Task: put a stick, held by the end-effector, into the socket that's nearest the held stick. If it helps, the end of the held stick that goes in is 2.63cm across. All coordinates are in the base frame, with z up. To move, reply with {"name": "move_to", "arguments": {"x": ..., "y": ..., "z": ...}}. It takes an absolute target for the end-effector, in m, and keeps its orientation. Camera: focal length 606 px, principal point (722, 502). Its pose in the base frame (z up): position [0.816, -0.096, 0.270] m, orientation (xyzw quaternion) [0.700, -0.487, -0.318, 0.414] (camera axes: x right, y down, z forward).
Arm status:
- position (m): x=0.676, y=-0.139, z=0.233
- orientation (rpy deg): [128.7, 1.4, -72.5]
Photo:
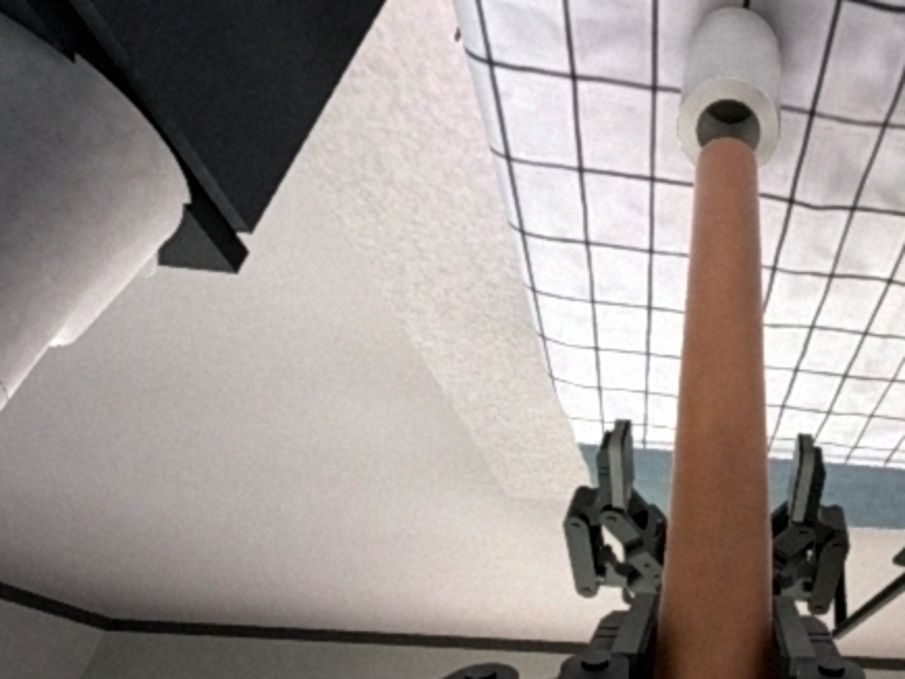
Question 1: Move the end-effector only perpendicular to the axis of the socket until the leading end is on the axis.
{"name": "move_to", "arguments": {"x": 0.680, "y": -0.138, "z": 0.233}}
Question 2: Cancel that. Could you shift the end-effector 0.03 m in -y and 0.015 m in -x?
{"name": "move_to", "arguments": {"x": 0.661, "y": -0.169, "z": 0.233}}
